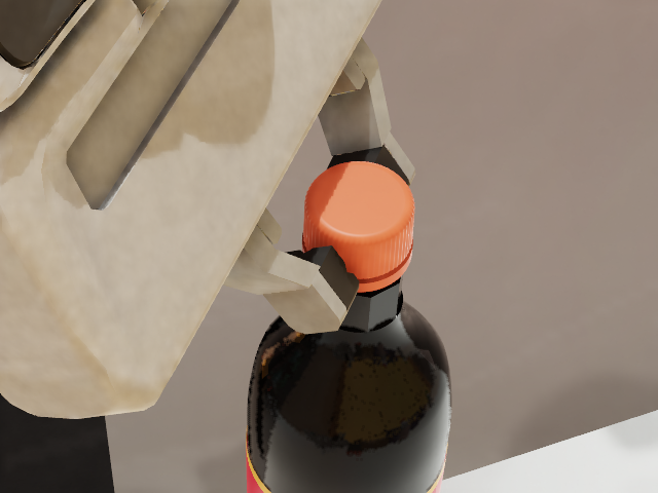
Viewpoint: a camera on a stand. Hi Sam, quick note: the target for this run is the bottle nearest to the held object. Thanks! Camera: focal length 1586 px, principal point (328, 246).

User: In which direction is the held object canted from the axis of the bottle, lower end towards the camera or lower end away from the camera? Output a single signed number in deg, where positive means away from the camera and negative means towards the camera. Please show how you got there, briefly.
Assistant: If it were straight, the held object would be seen about 41° from end-on
It's seen about 38° from end-on
Its top leans 41 - 38 = 3° towards the camera, so its lower end points away from the camera
Answer: 3

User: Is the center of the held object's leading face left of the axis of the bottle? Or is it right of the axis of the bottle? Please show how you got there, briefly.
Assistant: Lower end at (357, 249), bottle at (360, 263)
Gap along the axis ≈ 2.2 mm
Pushed straight on, it lands at (356, 254)
Its miss has a component of 4.5 px left
Scale that way ≈ 3.62 px/mm
Offset = 4.5 / 3.62 = 1.2 mm
Answer: Left

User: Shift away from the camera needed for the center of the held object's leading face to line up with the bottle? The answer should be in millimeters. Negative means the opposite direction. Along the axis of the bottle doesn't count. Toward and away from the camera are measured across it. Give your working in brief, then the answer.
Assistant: Lower end at (357, 249), bottle at (360, 263)
Gap along the axis ≈ 2.2 mm
Pushed straight on, it lands at (356, 254)
Its miss has a component of 8.3 px away from the camera
Scale that way ≈ 2.73 px/mm
Offset = 8.3 / 2.73 = 3.0 mm
Answer: -3.0

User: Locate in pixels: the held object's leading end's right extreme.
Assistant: (412, 252)

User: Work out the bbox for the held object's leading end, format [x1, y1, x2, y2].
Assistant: [301, 206, 412, 293]

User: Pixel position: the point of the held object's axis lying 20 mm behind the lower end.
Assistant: (359, 202)

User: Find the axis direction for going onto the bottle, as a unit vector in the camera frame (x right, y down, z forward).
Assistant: [-0.03, 0.66, 0.75]

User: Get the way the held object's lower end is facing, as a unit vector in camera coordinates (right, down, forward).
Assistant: [-0.02, 0.62, 0.78]

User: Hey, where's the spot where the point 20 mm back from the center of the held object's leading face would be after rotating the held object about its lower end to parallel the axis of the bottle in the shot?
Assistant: (360, 199)
